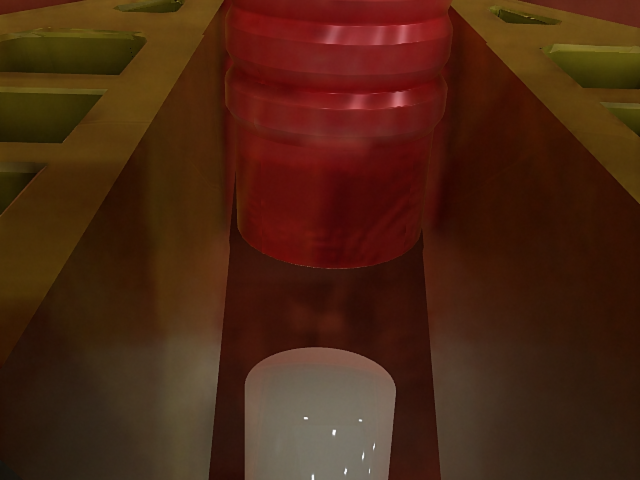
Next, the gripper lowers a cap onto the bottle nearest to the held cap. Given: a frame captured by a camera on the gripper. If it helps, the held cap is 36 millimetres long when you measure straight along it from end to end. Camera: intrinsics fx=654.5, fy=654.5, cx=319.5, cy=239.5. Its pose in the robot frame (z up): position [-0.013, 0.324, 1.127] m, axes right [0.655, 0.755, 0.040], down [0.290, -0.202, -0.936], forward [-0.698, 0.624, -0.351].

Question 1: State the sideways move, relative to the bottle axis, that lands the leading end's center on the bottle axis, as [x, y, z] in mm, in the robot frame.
[1.2, -1.3, 0.0]

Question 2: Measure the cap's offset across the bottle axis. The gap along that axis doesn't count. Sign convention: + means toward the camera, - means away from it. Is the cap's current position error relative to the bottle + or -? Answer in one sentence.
The error is -.

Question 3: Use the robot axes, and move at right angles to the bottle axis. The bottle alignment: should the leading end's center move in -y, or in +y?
-y

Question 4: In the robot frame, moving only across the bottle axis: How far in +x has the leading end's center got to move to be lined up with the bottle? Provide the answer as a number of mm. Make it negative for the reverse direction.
1.2

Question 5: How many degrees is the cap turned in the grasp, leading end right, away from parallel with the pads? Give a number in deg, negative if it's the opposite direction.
-0.1

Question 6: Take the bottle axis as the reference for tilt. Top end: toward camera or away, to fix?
away

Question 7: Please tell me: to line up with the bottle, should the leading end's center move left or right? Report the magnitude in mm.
0.1 mm left

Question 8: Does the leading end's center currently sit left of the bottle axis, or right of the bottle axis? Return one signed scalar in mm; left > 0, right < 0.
-0.1
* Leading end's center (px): (328, 226)
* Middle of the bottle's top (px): (320, 383)
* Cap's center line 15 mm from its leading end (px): (335, 96)
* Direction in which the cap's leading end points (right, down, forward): [-0.04, 0.88, 0.47]

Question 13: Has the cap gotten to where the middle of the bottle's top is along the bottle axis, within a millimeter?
No
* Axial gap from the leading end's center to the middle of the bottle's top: 19.8 mm
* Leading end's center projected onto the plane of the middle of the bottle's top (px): (321, 376)
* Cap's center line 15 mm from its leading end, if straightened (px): (335, 92)
